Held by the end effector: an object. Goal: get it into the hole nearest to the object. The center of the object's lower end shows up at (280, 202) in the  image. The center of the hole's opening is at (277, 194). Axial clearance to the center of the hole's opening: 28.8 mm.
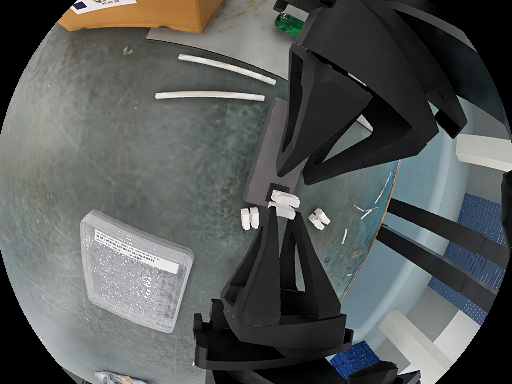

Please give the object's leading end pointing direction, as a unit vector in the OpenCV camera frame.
[-0.19, -0.25, 0.95]
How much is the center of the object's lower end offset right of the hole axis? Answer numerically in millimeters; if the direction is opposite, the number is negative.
-6.8
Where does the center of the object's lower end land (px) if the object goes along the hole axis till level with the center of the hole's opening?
(270, 193)
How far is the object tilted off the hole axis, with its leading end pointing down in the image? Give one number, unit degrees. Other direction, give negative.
-1
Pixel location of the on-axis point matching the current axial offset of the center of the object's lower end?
(288, 202)
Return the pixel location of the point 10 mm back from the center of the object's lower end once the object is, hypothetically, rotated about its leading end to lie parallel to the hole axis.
(285, 206)
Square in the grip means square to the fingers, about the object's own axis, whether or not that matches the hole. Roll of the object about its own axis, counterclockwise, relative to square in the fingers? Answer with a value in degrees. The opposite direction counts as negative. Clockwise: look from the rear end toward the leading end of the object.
0
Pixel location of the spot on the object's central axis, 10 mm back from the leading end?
(285, 206)
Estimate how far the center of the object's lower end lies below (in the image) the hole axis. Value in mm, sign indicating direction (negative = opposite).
-0.9
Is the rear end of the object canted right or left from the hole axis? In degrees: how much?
1 degree left
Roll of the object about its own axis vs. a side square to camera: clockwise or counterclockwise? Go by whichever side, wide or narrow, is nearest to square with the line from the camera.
counterclockwise
